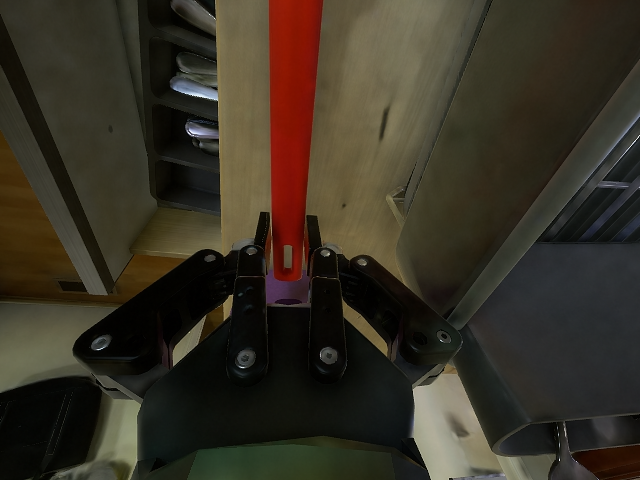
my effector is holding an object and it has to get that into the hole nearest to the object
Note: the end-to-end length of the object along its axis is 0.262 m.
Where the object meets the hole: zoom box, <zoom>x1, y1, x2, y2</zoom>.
<zoom>220, 210, 380, 370</zoom>
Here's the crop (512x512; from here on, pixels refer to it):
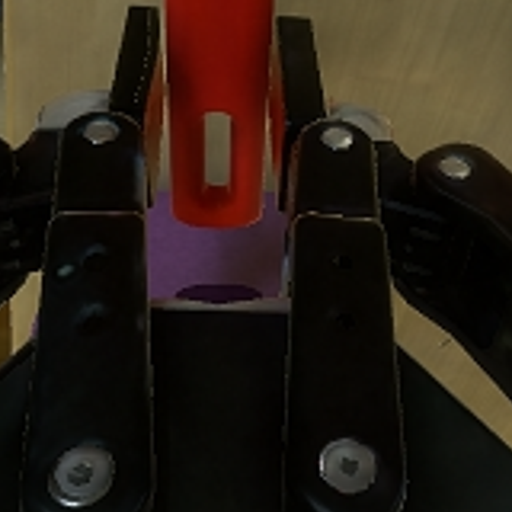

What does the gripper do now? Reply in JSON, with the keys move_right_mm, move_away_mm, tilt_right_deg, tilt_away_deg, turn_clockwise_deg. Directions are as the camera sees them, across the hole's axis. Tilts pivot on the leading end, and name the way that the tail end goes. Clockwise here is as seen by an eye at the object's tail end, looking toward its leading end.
{"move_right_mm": -0.7, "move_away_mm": 0.5, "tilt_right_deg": -3, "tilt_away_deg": 0, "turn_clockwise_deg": 0}

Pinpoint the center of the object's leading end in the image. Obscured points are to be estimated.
(216, 219)

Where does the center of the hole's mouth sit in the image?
(218, 299)

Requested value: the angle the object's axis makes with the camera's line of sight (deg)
42

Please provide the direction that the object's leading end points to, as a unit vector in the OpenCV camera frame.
[-0.10, 0.77, 0.63]

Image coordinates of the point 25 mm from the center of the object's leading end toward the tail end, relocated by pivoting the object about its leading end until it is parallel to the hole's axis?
(212, 143)

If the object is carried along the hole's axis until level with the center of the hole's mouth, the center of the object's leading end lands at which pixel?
(220, 301)
